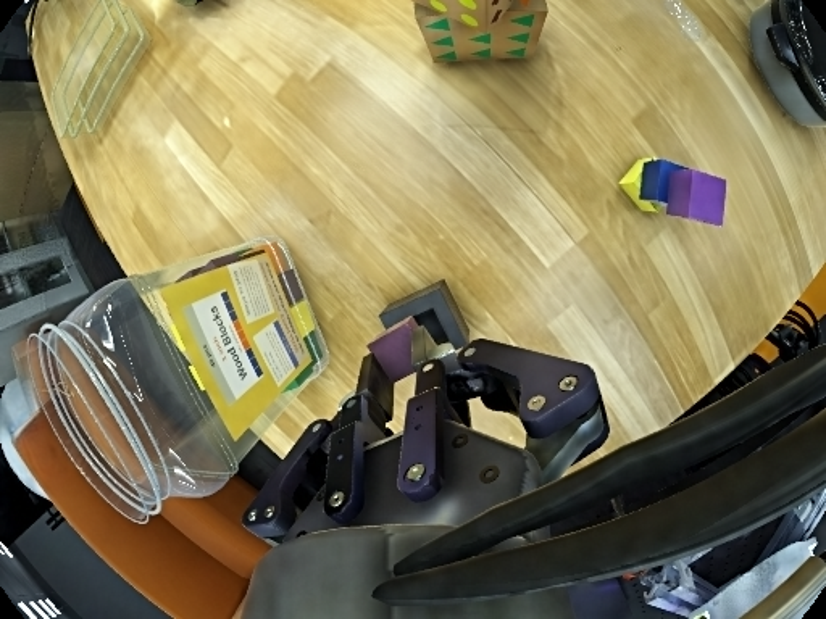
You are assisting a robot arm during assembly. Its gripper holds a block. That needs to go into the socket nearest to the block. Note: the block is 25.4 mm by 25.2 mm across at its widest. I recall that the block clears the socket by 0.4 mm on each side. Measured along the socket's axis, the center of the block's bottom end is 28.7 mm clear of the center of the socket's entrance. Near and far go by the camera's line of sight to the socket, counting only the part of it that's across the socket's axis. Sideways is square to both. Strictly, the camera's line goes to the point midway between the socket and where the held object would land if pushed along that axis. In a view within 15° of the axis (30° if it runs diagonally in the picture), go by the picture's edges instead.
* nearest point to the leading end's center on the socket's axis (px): x=416, y=350
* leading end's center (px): x=404, y=343
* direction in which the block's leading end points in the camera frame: [0.10, -0.14, 0.99]
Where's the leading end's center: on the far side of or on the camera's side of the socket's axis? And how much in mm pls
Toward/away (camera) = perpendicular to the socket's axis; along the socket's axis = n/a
0.5 mm to the camera's side
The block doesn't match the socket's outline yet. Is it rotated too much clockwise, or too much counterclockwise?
It's rotated too much counterclockwise.
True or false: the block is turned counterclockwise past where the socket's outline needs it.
True
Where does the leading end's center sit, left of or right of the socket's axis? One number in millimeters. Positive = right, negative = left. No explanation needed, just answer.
-7.9
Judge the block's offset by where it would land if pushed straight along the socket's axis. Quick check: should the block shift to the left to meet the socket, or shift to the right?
It should shift to the right.
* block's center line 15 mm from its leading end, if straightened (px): x=398, y=354
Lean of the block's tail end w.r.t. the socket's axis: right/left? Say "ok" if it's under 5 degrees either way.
ok
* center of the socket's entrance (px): x=424, y=332
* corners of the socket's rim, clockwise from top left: x=398, y=322, x=432, y=307, x=449, y=341, x=415, y=354
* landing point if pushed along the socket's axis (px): x=413, y=326
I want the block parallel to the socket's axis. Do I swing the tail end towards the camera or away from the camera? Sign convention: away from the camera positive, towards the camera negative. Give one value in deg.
12
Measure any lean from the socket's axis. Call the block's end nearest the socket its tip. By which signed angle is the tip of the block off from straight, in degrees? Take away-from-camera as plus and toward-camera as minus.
+12°
